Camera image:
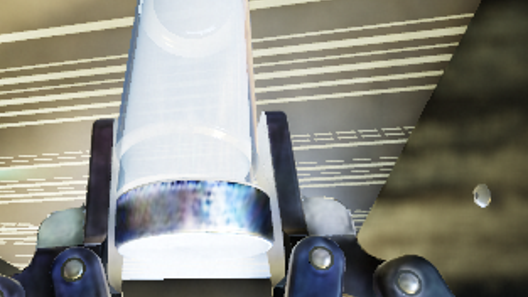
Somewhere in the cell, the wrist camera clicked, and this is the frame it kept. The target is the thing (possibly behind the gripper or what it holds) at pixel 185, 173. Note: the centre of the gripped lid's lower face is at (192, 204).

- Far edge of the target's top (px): (184, 205)
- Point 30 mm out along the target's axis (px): (180, 272)
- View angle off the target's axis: 58°
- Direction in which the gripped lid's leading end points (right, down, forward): [-0.03, -0.94, 0.33]
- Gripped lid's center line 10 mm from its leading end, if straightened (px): (191, 236)
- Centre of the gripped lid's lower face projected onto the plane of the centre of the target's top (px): (193, 178)
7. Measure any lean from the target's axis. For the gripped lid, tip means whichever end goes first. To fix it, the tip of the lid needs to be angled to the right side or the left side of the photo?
It needs to be angled to the right side.
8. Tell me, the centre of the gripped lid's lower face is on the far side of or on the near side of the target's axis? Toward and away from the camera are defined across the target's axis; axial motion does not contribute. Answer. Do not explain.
Far side
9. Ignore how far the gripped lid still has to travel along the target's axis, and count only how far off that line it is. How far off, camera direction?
3 mm too far from the camera.
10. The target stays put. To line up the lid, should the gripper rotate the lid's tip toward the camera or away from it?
Rotate the tip 10° away from the camera.
